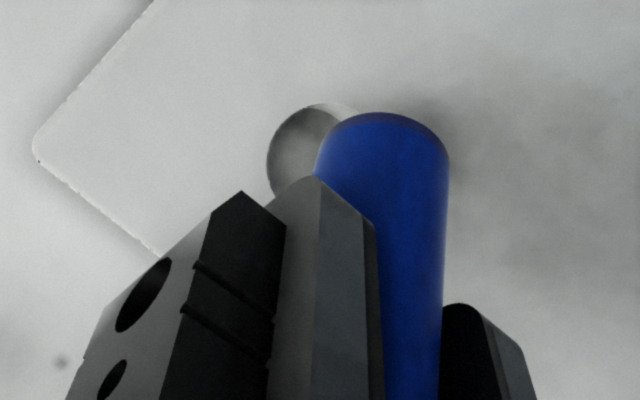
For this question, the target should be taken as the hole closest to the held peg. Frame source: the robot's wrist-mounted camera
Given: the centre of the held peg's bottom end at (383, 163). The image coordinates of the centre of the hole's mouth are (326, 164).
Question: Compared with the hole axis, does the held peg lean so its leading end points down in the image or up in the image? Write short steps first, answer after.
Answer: Leading end at (383, 163)
10 mm back along its center line: (373, 220)
If it were straight, that would be at (412, 167)
The difference has a component of 59.8 px down in the image
At about 9.04 px/mm, that's 59.8 / 9.04 = 6.6 mm
Its tail end leans asin(6.6 / 10) = 41° that way, so its leading end points up in the image
Final answer: Up
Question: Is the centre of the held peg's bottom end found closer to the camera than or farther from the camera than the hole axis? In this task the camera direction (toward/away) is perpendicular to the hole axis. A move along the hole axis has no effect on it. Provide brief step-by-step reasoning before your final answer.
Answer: Leading end at (383, 163), hole at (326, 164)
Gap along the axis ≈ 13.0 mm
Pushed straight in, it lands at (354, 159)
Its miss has a component of 26.3 px farther from the camera
Scale that way ≈ 6.83 px/mm
Offset = 26.3 / 6.83 = 3.9 mm
Final answer: Farther
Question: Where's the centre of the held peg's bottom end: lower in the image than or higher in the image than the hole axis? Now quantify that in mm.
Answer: Higher, 1.3 mm
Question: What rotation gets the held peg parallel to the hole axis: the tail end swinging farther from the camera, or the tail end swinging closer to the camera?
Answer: Farther
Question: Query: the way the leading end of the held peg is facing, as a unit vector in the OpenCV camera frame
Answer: [0.17, -0.69, 0.71]
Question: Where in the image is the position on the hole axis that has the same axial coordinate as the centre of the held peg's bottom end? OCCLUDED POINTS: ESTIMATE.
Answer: (352, 168)
